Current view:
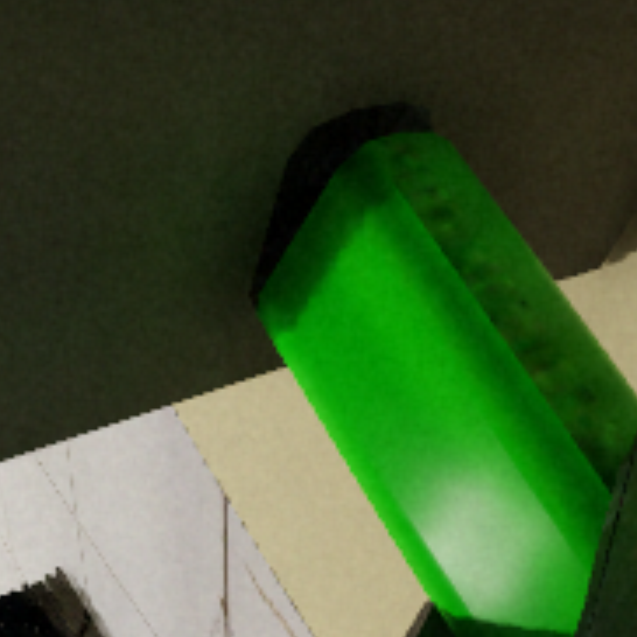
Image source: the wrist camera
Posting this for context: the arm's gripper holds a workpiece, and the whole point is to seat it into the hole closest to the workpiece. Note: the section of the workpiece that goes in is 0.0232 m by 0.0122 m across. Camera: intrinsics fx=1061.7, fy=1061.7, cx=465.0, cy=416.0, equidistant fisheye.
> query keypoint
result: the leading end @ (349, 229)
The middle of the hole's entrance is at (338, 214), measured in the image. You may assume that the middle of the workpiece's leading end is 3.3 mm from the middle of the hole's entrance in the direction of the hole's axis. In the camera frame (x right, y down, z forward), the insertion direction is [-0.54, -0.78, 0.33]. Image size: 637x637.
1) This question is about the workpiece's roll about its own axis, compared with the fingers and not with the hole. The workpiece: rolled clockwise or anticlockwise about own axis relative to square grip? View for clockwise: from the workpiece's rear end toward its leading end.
Anticlockwise
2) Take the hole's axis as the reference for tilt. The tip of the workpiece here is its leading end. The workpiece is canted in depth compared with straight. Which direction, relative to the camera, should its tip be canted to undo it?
Away from the camera
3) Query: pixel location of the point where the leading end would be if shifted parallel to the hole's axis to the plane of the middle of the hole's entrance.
(330, 203)
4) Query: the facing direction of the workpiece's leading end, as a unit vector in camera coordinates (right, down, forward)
[-0.54, -0.80, 0.28]
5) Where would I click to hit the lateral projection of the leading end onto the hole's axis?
(356, 240)
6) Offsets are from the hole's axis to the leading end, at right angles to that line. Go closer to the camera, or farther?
Farther.
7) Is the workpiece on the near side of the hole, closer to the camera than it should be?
Yes
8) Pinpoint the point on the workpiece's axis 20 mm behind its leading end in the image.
(475, 416)
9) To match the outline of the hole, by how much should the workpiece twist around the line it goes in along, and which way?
Anticlockwise, 13°.
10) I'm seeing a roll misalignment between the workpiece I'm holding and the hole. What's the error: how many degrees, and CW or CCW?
13° CW
